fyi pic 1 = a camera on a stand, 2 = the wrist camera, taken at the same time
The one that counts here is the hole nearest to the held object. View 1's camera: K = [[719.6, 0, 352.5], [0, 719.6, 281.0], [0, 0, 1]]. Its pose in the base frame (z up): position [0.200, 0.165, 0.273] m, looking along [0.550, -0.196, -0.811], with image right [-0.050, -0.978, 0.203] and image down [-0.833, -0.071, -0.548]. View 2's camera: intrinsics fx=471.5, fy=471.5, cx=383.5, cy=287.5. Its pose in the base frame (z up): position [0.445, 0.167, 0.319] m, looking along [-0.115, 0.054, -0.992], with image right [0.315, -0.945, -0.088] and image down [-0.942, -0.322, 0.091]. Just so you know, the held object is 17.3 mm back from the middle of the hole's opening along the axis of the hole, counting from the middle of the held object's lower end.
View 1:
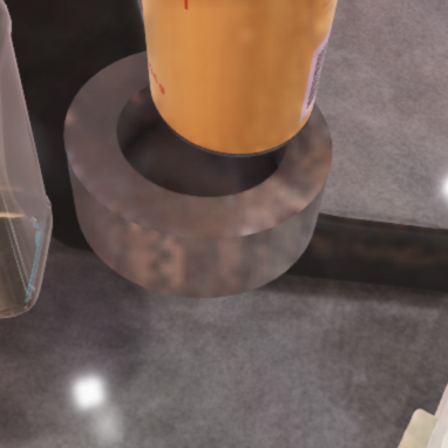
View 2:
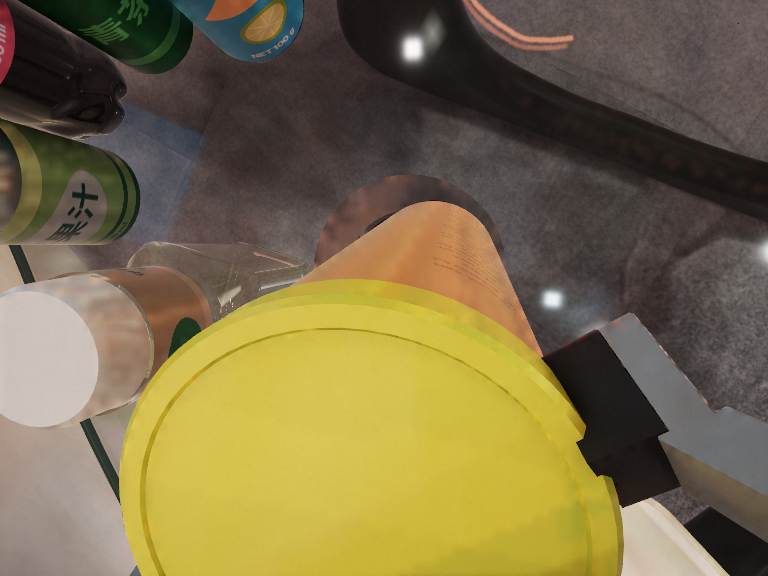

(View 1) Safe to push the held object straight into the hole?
No. Tilt the held object's tail end 10 deg away from the camera, pivoting on its leading end. Shift the held object 11 mm left and 10 mm toward the camera. Then guide it straight in.
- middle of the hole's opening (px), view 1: (203, 132)
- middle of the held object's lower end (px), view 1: (233, 89)
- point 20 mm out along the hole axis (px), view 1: (205, 97)
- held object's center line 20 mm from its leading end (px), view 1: (236, 57)
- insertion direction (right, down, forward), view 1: [-0.20, 0.55, 0.81]
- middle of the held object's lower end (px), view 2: (432, 263)
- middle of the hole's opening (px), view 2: (408, 272)
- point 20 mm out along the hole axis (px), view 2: (406, 274)
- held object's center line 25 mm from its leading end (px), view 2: (429, 273)
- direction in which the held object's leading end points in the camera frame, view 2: [0.16, -0.24, 0.96]
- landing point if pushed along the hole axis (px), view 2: (432, 262)
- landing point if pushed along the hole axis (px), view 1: (231, 119)
